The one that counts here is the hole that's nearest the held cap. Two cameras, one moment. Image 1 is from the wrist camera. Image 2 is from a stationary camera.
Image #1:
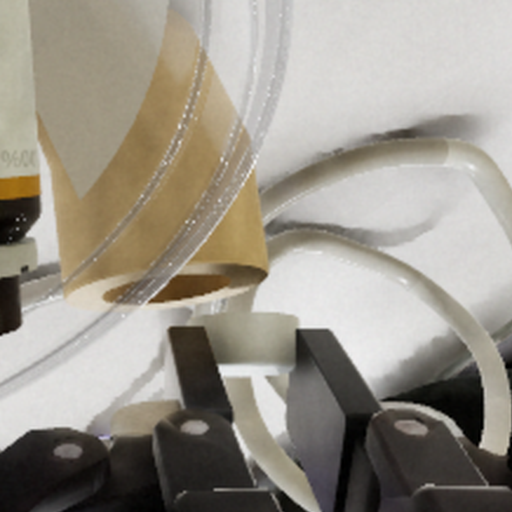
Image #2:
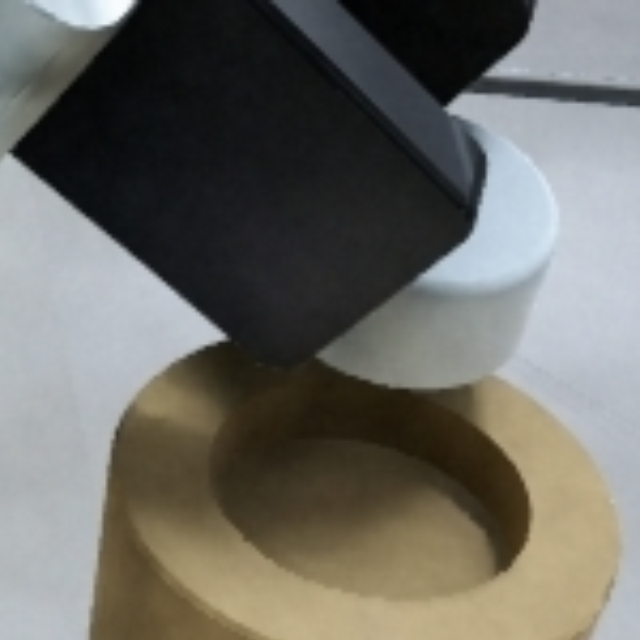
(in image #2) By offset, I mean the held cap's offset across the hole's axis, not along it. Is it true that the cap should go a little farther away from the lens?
No
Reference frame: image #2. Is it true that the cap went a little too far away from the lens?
Yes
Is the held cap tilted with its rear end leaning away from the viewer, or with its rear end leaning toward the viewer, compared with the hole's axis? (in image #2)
Toward
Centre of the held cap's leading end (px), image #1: (243, 320)
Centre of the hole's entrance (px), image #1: (166, 290)
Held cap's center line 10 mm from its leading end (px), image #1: (243, 370)
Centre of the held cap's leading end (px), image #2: (396, 292)
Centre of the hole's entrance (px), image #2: (371, 484)
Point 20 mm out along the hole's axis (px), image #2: (430, 265)
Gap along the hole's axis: 8.1 mm
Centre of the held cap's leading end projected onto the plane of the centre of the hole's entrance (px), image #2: (375, 375)
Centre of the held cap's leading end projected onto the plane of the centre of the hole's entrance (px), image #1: (237, 280)
